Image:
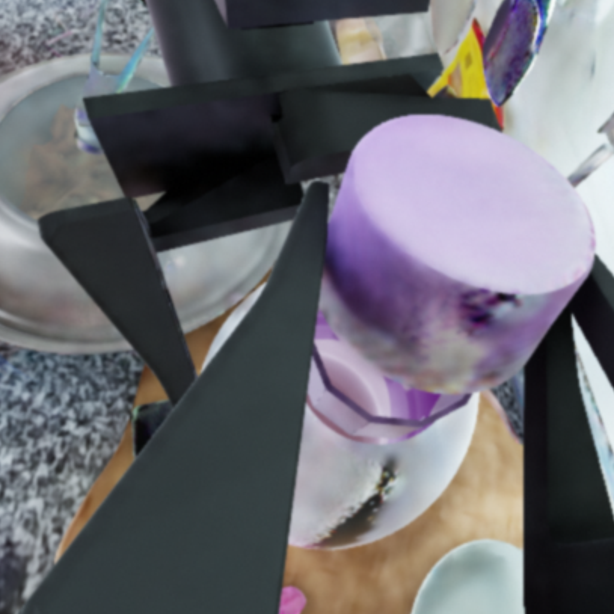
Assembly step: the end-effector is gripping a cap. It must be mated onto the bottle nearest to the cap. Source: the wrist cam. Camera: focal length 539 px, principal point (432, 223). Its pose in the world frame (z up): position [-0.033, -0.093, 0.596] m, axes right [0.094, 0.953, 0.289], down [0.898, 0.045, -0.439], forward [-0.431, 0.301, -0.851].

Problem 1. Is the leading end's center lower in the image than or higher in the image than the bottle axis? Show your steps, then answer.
Leading end at (430, 287), bottle at (404, 326)
Gap along the axis ≈ 11.8 mm
Pushed straight on, it lands at (415, 304)
Its miss has a component of 23.2 px up in the image
Scale that way ≈ 4.3 px/mm
Offset = 23.2 / 4.3 = 5.4 mm
Final answer: higher

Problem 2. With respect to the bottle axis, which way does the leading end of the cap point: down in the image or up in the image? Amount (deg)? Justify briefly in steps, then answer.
Leading end at (430, 287)
20 mm back along its center line: (464, 220)
If it were straight, that would be at (462, 249)
The difference has a component of 31.7 px up in the image
At about 4.96 px/mm, that's 31.7 / 4.96 = 6.4 mm
Its back end leans asin(6.4 / 20) = 19° that way, so its leading end points down in the image
Final answer: down, 19°

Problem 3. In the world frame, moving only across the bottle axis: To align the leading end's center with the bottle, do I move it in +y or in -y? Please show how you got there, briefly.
Move right ≈ -2.5 mm, along [0.10, 1.00, 0.00]
Move down in the image ≈ 5.4 mm, along [1.00, -0.10, 0.00]
y: -2.5 × 1.0 + 5.4 × -0.1 = -3.0 mm
Final answer: -y

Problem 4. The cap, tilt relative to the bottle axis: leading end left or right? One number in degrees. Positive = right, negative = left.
-3

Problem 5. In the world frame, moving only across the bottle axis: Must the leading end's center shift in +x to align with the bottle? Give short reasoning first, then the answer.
Move right ≈ -2.5 mm, along [0.10, 1.00, 0.00]
Move down in the image ≈ 5.4 mm, along [1.00, -0.10, 0.00]
x: -2.5 × 0.1 + 5.4 × 1.0 = 5.2 mm
Final answer: yes

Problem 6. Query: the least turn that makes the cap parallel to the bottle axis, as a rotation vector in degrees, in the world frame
[4, 18, 0]

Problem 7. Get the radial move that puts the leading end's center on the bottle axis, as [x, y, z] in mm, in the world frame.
[5.1, -3.0, 0.0]
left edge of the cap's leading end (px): (312, 270)
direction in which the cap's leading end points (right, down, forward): [-0.32, 0.69, 0.65]
